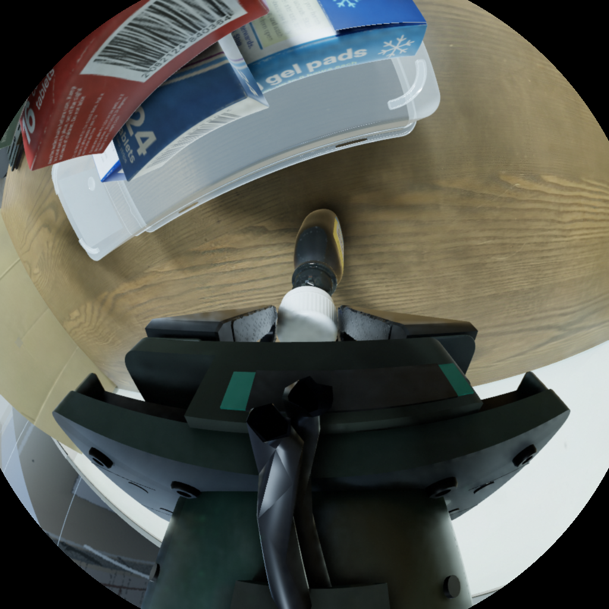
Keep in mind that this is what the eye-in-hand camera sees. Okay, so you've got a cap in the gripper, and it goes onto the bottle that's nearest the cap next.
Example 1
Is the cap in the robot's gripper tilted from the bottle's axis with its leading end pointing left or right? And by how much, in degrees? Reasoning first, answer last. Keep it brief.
Leading end at [307, 307]
20 mm back along its center line: [306, 334]
If it were straight, that would be at [301, 333]
The difference has a component of 5.4 px right
At about 2.09 px/mm, that's 5.4 / 2.09 = 2.6 mm
Its back end leans asin(2.6 / 20) = 7° that way, so its leading end points left
Answer: left, 7 deg

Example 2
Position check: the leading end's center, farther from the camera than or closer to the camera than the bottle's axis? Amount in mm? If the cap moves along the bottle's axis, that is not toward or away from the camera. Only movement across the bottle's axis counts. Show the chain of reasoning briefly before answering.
Leading end at [307, 307], bottle at [310, 296]
Gap along the axis ≈ 13.4 mm
Pushed straight on, it lands at [310, 293]
Its miss has a component of 3.3 px closer to the camera
Scale that way ≈ 1.36 px/mm
Offset = 3.3 / 1.36 = 2.4 mm
Answer: closer, 2.4 mm
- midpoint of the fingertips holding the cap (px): [307, 315]
